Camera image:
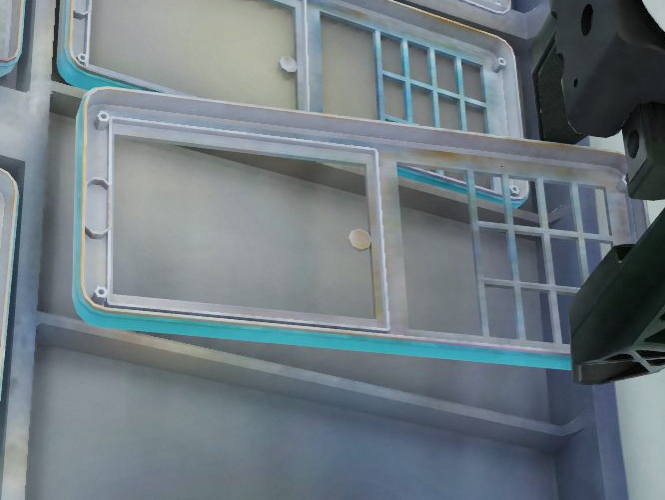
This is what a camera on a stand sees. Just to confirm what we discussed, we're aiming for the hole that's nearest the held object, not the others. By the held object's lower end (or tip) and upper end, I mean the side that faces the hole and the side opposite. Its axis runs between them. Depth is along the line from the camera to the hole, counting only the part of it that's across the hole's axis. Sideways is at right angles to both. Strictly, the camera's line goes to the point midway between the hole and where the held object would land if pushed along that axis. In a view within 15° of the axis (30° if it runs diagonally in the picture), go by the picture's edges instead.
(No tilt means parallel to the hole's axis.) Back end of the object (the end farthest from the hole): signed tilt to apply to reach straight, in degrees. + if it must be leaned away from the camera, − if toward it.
10°

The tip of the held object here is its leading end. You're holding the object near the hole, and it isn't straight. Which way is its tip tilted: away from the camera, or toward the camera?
away

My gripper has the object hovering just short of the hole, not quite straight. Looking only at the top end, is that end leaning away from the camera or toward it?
Toward the camera.

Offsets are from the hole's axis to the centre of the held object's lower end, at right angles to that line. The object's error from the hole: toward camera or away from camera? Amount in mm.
Toward camera, 18 mm.

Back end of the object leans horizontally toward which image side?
Left

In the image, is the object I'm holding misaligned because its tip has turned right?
Yes
